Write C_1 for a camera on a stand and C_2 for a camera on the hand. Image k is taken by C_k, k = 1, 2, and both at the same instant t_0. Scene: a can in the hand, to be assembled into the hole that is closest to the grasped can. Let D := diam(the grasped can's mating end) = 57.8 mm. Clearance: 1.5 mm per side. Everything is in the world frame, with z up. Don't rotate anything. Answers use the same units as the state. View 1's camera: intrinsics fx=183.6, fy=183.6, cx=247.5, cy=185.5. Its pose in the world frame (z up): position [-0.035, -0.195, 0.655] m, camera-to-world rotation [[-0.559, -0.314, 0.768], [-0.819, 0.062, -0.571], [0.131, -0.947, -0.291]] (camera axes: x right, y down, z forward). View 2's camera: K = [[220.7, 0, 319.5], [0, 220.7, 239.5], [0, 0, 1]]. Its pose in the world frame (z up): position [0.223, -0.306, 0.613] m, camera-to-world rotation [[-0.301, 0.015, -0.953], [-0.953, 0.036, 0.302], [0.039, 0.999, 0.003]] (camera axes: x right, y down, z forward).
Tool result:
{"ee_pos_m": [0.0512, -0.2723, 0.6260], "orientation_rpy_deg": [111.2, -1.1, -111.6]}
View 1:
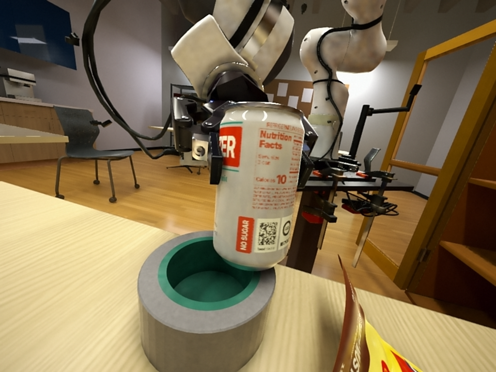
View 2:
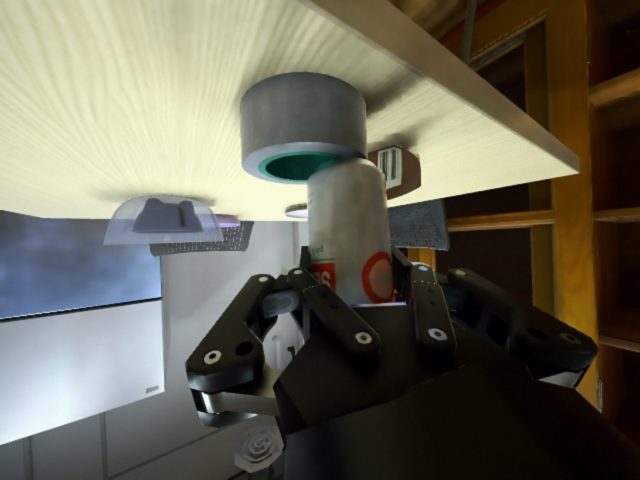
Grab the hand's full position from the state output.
[0.0512, -0.2723, 0.6260]

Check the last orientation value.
[111.2, -1.1, -111.6]
